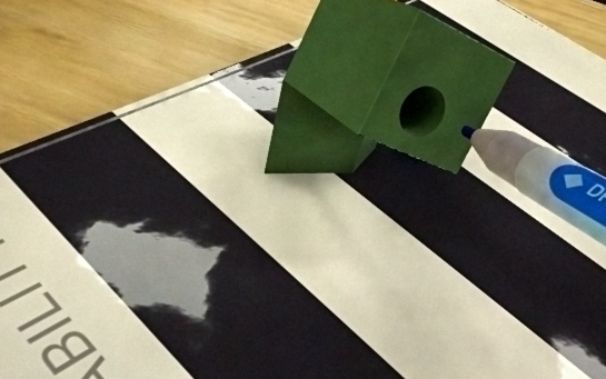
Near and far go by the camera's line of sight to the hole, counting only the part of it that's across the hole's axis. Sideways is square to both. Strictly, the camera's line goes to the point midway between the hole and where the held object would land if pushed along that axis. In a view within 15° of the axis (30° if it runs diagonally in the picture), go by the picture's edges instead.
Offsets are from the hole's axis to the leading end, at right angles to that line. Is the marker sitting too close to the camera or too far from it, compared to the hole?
Too far

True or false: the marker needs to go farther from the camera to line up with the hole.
False
